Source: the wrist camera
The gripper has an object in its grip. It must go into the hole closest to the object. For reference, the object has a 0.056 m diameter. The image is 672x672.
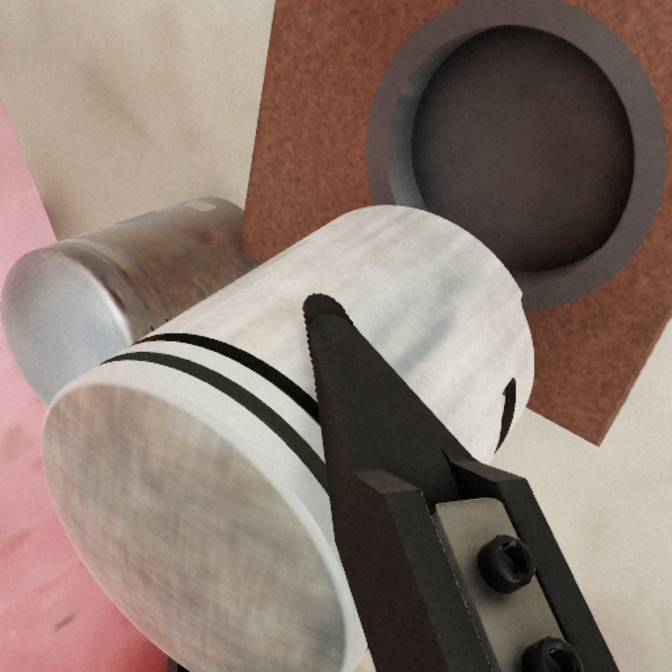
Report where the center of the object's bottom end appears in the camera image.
(405, 335)
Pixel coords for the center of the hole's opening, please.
(498, 165)
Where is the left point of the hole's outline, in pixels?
(386, 149)
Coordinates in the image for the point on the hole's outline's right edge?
(632, 183)
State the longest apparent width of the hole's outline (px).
264 px
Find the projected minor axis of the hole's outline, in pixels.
246 px
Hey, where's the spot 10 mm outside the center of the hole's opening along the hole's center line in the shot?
(480, 174)
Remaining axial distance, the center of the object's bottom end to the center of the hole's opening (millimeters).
37.9 mm
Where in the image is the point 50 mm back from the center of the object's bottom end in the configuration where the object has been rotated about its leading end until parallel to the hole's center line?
(250, 454)
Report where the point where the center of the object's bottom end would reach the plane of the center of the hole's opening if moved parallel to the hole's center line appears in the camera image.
(480, 278)
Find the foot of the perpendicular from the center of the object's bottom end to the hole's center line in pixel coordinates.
(420, 204)
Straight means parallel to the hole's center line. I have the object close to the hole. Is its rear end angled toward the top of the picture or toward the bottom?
Bottom
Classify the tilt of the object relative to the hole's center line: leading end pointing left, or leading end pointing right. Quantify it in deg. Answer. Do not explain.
Left, 2°
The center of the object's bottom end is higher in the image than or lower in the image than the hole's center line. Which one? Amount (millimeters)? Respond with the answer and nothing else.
Lower, 28.2 mm
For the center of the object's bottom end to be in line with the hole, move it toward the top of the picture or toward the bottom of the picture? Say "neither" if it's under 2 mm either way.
Up
